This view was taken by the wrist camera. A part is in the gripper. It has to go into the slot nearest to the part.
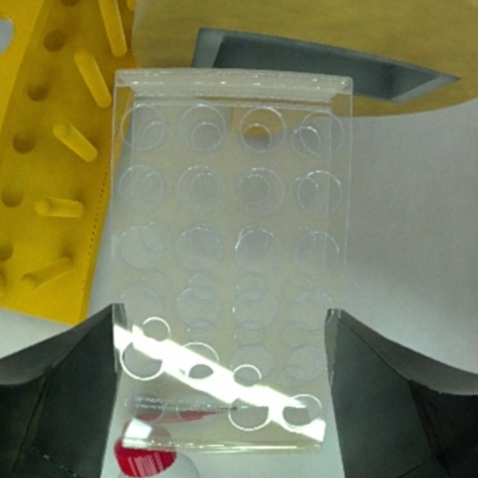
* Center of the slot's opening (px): (323, 70)
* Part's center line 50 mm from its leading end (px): (229, 227)
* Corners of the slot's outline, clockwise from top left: (223, 34), (440, 76), (391, 99), (209, 73)
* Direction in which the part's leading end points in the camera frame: [0.03, -0.99, -0.16]
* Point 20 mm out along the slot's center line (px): (323, 125)
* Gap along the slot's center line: 5.9 mm
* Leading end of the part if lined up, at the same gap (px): (323, 86)
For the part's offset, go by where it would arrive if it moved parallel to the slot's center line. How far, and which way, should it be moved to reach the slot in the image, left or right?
30.5 mm right
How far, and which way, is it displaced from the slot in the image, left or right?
30.5 mm left
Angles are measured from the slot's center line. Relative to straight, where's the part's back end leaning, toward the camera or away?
It's leaning away from the camera.
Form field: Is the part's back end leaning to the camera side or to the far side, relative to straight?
The back end leans 5° to the far side.
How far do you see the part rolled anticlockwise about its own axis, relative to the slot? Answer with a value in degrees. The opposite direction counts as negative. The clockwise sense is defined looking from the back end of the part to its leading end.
9
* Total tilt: 5 degrees
